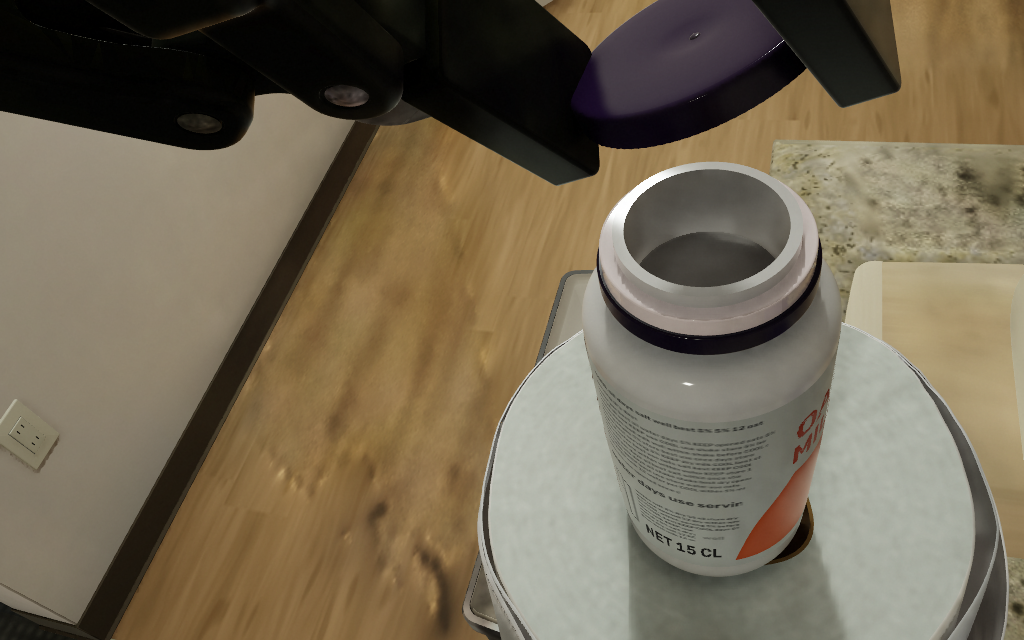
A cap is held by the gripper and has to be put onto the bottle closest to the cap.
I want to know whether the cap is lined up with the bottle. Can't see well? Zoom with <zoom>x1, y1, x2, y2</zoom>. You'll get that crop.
<zoom>470, 0, 1010, 540</zoom>
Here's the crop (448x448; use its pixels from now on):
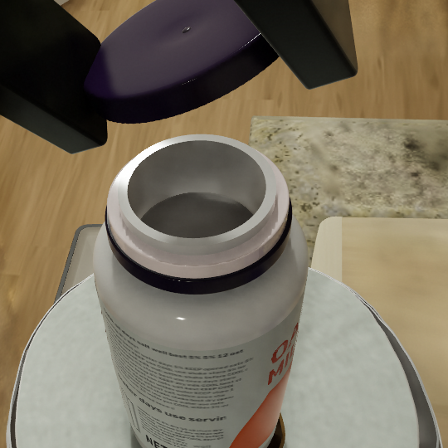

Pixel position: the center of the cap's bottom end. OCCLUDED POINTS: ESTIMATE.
(192, 53)

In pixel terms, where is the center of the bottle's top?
(195, 185)

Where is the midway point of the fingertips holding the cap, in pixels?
(196, 71)

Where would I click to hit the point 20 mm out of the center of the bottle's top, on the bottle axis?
(193, 110)

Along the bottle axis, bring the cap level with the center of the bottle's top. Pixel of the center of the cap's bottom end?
(195, 186)

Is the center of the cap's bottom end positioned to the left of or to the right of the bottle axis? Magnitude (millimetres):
0.2 mm right

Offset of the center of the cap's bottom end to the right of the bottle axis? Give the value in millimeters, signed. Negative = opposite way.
+0.2

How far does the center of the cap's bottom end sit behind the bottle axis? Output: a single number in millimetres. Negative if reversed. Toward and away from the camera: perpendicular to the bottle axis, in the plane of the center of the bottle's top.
-0.1

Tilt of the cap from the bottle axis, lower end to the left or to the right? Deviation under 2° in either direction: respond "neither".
right

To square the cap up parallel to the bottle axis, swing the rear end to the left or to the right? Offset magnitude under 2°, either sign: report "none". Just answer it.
right

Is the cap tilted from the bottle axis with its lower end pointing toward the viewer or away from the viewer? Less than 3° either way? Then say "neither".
toward

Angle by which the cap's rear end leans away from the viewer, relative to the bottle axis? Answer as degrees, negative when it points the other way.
+11
